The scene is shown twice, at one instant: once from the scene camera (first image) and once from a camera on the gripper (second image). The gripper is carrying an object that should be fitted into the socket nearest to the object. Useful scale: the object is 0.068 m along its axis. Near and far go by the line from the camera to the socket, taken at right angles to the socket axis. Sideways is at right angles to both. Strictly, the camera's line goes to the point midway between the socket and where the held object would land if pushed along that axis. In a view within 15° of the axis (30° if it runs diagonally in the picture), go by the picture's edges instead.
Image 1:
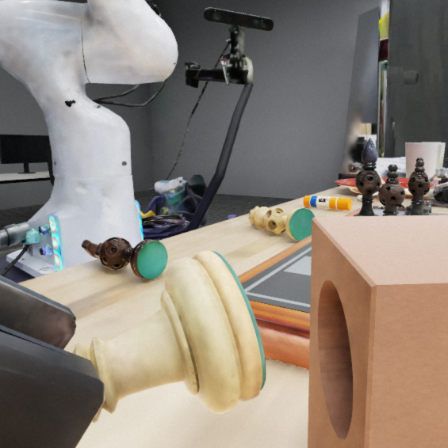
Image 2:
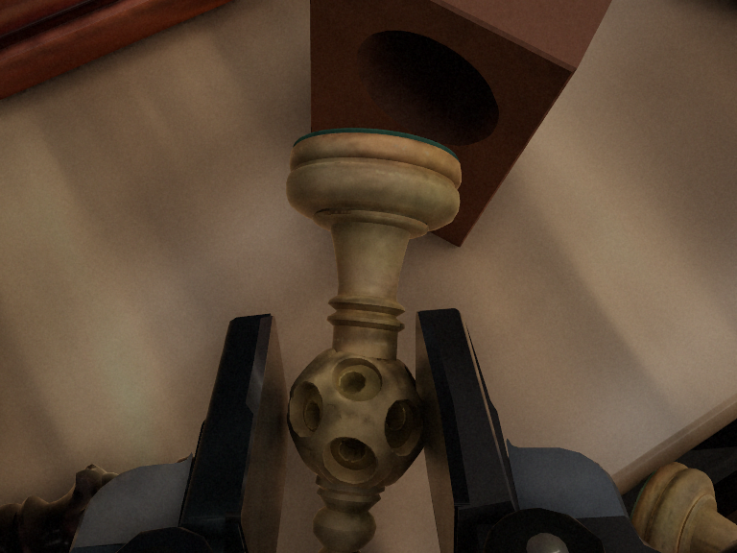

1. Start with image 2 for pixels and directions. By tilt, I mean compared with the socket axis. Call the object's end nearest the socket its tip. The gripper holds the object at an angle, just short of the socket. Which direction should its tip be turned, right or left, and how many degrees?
Right, 25 degrees
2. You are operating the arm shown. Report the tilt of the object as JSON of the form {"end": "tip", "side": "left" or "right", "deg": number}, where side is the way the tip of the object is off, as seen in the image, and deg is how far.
{"end": "tip", "side": "left", "deg": 25}
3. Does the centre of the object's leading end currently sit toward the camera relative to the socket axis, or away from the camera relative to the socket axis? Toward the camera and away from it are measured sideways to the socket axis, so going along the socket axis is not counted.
toward
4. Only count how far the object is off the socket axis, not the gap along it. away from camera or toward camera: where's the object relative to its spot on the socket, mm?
toward camera, 8.0 mm
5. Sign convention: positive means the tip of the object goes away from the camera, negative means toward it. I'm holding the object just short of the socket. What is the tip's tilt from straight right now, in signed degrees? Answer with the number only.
-7
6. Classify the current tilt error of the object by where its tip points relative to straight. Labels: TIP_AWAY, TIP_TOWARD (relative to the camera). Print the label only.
TIP_TOWARD
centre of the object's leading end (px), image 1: x=234, y=318
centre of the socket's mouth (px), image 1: x=331, y=354
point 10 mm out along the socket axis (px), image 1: x=283, y=356
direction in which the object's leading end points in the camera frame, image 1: [0.87, -0.23, 0.44]
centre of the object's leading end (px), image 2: x=376, y=156
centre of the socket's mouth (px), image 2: x=424, y=92
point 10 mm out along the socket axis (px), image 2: x=399, y=135
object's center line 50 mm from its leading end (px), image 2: x=349, y=472
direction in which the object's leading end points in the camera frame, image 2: [0.08, -0.99, 0.12]
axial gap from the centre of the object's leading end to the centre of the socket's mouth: 19.7 mm
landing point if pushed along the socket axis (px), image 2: x=430, y=65
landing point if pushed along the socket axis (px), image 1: x=332, y=315
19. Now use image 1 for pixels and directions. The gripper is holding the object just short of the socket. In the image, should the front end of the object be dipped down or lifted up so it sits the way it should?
down
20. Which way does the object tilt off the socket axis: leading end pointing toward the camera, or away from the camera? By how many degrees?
away, 17 degrees
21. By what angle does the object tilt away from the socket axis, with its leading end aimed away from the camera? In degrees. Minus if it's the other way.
17
